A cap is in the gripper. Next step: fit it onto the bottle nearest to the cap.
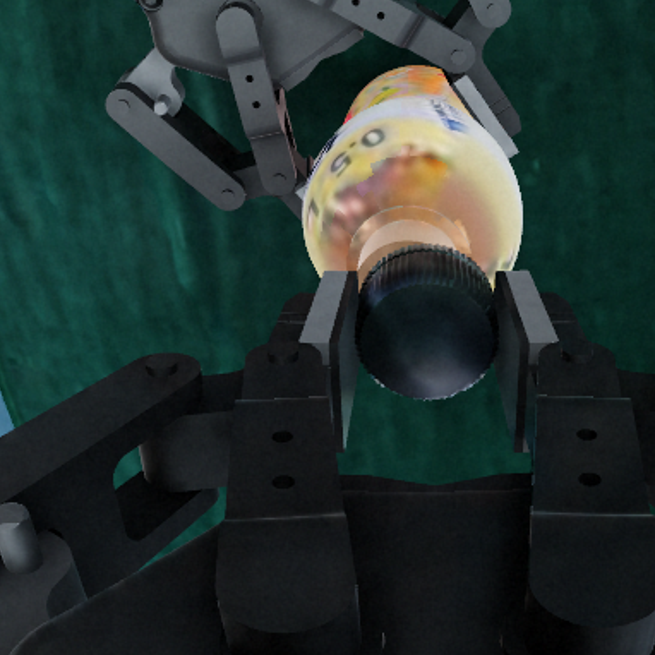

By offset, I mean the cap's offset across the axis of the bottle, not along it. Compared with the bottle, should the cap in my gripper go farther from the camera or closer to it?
It should go closer to the camera.
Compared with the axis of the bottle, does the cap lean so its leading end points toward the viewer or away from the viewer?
toward
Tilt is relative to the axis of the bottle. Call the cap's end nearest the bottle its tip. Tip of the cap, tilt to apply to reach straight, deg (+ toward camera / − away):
-2°
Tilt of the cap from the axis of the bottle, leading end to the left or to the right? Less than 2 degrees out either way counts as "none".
none
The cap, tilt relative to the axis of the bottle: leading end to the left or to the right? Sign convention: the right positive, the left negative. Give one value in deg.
0
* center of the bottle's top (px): x=409, y=292
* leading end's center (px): x=426, y=306
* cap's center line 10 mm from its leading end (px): x=426, y=327
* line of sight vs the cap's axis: 26 degrees
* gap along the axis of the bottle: 0.0036 m
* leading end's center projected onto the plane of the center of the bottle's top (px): x=426, y=300
